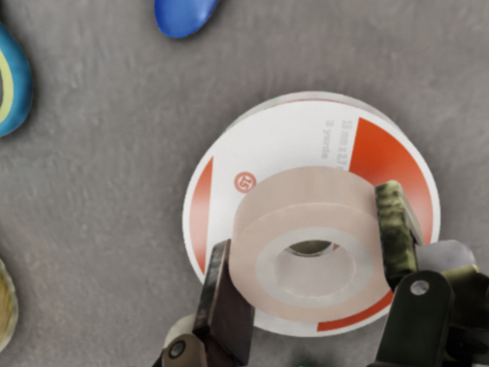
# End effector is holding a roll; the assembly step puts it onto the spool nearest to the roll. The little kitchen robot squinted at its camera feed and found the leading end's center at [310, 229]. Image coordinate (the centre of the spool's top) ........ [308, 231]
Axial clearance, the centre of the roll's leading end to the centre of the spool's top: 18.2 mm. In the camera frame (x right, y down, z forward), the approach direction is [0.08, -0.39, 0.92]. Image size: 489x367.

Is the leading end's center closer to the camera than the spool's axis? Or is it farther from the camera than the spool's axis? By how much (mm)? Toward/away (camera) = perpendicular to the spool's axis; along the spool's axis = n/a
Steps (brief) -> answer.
Leading end at [310, 229], spool at [308, 231]
Gap along the axis ≈ 18.2 mm
Pushed straight on, it lands at [309, 210]
Its miss has a component of 21.2 px closer to the camera
Scale that way ≈ 2.4 px/mm
Offset = 21.2 / 2.4 = 8.8 mm
Answer: closer, 8.8 mm
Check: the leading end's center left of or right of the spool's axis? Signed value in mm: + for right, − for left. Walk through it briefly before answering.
Leading end at [310, 229], spool at [308, 231]
Gap along the axis ≈ 18.2 mm
Pushed straight on, it lands at [309, 210]
Its miss has a component of 2.3 px right
Scale that way ≈ 2.62 px/mm
Offset = 2.3 / 2.62 = 0.9 mm
Answer: 0.9
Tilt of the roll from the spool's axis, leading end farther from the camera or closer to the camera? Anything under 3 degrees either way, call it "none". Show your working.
If it were straight, the roll would be seen about 24° from end-on
It's seen about 42° from end-on
Its tail end leans 42 - 24 = 18° farther from the camera, so its leading end points closer to the camera
Answer: closer
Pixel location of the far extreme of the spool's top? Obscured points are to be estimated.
[315, 337]
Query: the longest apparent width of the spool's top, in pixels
259 px
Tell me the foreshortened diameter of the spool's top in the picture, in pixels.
235 px
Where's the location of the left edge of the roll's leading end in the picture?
[234, 235]
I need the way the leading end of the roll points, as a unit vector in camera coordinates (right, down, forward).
[0.04, -0.66, 0.75]
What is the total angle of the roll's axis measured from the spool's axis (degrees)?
18 degrees
